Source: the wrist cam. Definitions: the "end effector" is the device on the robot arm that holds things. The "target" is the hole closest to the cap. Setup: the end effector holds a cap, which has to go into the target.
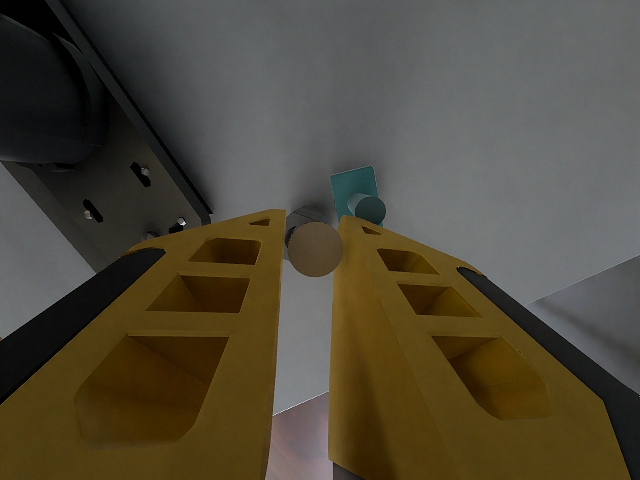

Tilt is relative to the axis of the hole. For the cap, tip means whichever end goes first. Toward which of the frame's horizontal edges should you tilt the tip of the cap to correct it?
Toward the top edge
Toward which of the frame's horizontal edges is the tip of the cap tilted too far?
Toward the bottom edge
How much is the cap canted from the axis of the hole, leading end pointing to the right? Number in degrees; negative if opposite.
-11
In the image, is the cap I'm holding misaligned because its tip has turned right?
No
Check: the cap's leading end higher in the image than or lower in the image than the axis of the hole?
Higher
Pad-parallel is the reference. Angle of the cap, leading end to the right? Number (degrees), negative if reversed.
0
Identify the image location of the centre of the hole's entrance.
[298, 240]
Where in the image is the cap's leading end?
[304, 237]
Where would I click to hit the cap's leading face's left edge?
[290, 237]
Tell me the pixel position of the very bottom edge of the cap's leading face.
[304, 250]
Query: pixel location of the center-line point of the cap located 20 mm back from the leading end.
[308, 241]
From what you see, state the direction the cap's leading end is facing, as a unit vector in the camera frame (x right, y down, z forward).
[-0.14, -0.09, 0.99]
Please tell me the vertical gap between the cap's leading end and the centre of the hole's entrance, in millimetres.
2.0 mm
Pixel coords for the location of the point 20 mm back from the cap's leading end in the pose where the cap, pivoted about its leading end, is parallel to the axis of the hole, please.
[297, 248]
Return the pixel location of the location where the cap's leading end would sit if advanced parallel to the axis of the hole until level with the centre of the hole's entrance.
[305, 236]
